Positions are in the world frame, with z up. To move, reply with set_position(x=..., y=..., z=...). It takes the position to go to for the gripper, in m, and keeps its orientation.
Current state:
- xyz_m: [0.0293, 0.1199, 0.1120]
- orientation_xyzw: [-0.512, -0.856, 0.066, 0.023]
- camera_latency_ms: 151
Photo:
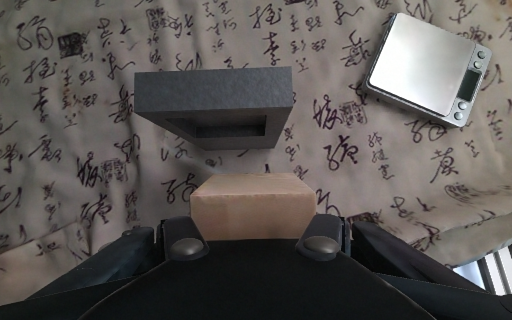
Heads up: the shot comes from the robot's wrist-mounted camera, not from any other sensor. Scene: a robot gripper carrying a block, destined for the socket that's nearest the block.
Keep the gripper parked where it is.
set_position(x=0.0293, y=0.1199, z=0.1120)
